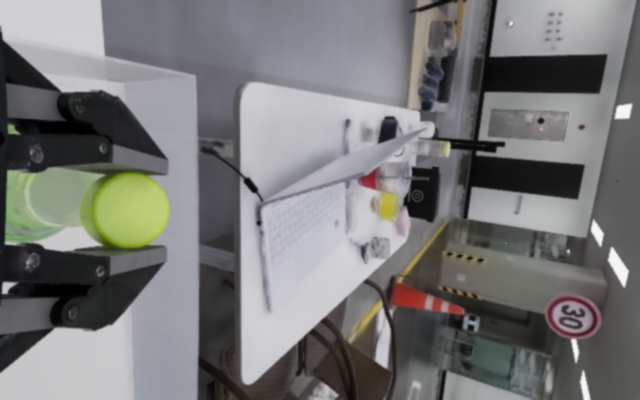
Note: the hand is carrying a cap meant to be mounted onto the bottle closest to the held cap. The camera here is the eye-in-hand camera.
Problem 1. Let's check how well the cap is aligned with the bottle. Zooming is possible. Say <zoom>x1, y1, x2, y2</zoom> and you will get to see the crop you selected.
<zoom>0, 100, 210, 310</zoom>
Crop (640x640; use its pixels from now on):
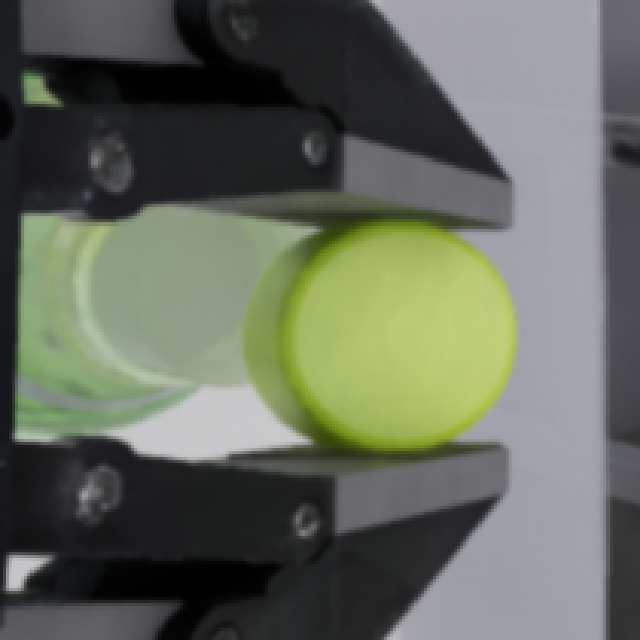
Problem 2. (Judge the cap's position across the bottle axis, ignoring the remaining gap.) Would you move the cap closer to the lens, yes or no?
Yes
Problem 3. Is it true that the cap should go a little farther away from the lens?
No
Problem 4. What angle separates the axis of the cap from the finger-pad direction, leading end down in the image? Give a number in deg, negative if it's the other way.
-0.2
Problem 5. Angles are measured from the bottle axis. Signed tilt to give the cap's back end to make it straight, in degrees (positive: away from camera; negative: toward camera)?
+16.0°
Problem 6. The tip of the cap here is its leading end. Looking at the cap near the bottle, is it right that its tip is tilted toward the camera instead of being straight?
No
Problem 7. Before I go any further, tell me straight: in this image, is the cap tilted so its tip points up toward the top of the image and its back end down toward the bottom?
No
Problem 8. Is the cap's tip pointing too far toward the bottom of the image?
Yes
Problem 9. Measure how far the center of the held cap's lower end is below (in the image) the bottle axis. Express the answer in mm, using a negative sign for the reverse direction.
+2
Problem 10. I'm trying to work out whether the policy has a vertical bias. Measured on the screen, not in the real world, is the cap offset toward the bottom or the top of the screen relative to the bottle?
Bottom
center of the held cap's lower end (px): [369, 336]
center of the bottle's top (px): [241, 294]
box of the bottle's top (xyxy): [136, 200, 332, 387]
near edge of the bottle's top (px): [141, 270]
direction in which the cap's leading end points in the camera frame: [-0.76, 0.02, 0.65]
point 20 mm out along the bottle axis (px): [337, 316]
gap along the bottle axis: 19 mm
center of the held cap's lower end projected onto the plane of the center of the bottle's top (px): [279, 315]
